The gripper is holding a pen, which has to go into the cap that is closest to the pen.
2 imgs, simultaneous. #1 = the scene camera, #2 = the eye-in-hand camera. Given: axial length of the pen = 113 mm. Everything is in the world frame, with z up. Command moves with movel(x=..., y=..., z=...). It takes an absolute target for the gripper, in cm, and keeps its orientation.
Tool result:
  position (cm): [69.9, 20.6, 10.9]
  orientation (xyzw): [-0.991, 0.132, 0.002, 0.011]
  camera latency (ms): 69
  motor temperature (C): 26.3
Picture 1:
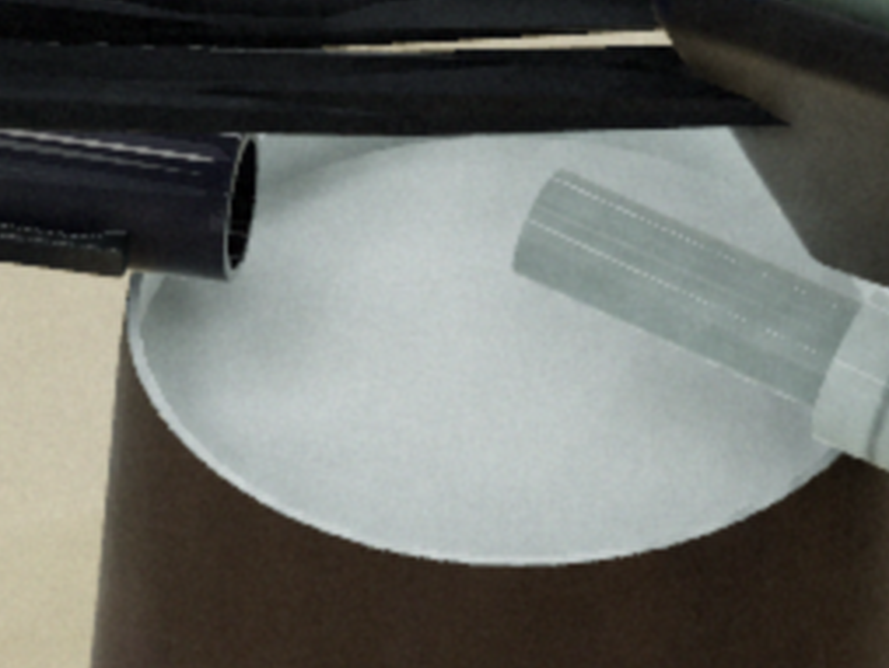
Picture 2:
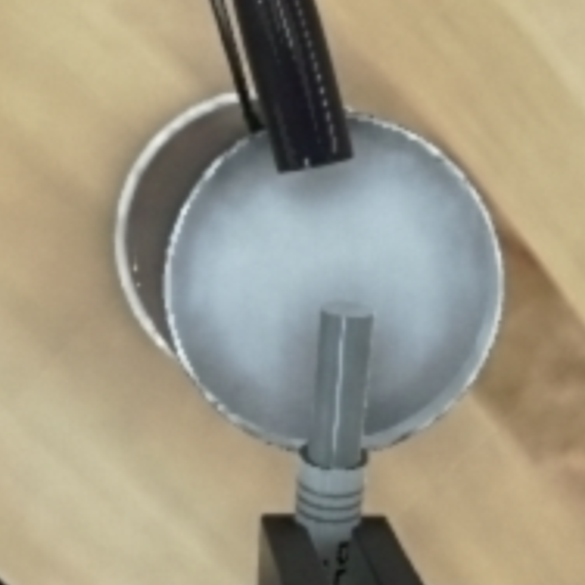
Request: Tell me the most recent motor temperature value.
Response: 26.3 C
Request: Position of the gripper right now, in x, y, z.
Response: [69.9, 20.6, 10.9]
